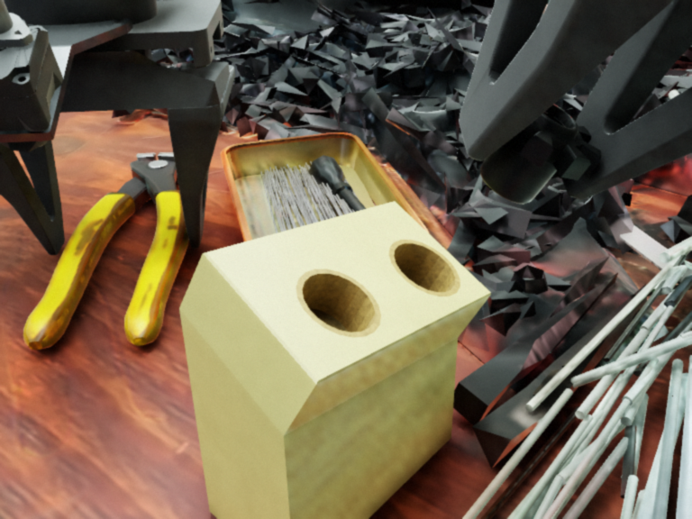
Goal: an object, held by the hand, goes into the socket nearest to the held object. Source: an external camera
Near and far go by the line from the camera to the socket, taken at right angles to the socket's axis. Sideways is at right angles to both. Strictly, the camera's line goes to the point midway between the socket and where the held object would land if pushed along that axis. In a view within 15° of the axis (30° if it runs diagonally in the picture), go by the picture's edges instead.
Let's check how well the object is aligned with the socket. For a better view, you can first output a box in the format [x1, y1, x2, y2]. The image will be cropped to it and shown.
[280, 10, 670, 400]
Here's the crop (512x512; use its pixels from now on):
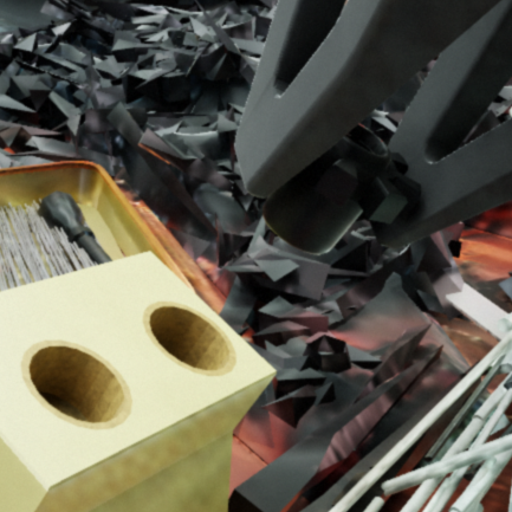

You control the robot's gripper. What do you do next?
Move the object 4.7 mm left and 7.1 mm to the far side. Then slide it straight in.
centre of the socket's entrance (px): (189, 337)
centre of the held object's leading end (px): (293, 231)
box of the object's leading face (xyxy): [259, 205, 327, 257]
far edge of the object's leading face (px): (302, 218)
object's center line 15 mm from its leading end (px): (344, 161)
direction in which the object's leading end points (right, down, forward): [-0.43, 0.70, 0.56]
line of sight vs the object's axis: 67°

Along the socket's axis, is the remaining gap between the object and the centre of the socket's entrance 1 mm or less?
no
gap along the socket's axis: 34.3 mm
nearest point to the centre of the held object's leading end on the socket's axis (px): (280, 203)
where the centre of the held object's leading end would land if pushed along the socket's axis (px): (198, 367)
